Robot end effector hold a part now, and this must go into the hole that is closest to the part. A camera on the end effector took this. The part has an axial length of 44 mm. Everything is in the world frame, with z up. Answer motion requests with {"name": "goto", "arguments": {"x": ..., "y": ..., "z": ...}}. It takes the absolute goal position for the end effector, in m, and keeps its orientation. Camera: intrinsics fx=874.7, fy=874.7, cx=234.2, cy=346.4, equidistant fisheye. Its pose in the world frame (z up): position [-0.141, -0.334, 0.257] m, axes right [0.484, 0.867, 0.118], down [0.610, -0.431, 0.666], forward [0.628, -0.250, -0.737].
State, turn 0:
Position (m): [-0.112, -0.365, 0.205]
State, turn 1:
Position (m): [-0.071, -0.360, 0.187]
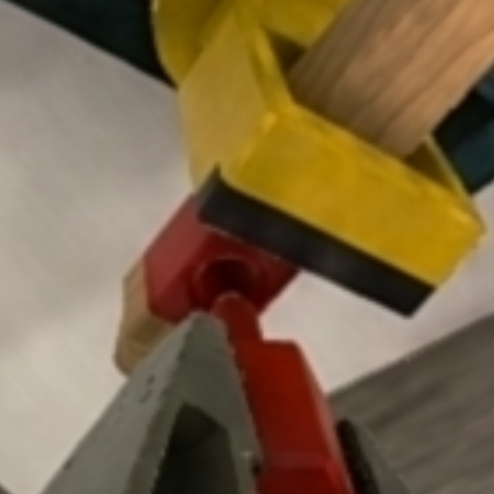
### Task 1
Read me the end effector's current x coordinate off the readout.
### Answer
-0.071 m
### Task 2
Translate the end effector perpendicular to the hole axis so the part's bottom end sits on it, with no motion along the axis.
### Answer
{"name": "goto", "arguments": {"x": -0.068, "y": -0.361, "z": 0.187}}
